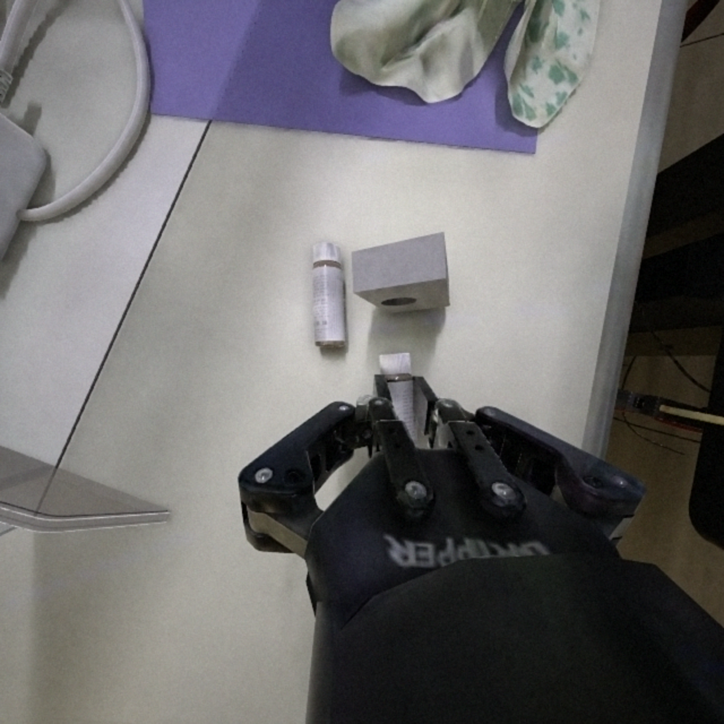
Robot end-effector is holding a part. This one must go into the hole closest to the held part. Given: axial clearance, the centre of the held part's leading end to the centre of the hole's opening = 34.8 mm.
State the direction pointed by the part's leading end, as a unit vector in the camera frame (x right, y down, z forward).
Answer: [-0.07, -1.00, 0.01]
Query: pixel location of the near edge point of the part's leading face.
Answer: [394, 353]
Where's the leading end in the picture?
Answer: [394, 354]
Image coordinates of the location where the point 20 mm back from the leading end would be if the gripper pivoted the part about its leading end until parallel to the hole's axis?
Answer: [395, 382]
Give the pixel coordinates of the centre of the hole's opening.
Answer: [398, 302]
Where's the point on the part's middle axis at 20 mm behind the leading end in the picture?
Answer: [396, 382]
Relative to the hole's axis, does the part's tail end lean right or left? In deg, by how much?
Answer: 1° right
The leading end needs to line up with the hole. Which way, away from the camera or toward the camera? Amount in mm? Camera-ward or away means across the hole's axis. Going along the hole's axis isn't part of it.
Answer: Can't tell exactly from this view: somewhere between 11.0 mm toward and 4.0 mm away. I'd look again from closer, or from another side.
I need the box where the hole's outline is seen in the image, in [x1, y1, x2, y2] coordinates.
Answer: [381, 297, 416, 305]
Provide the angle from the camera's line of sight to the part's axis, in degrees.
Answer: 88
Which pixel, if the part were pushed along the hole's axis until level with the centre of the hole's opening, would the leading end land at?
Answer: [391, 304]
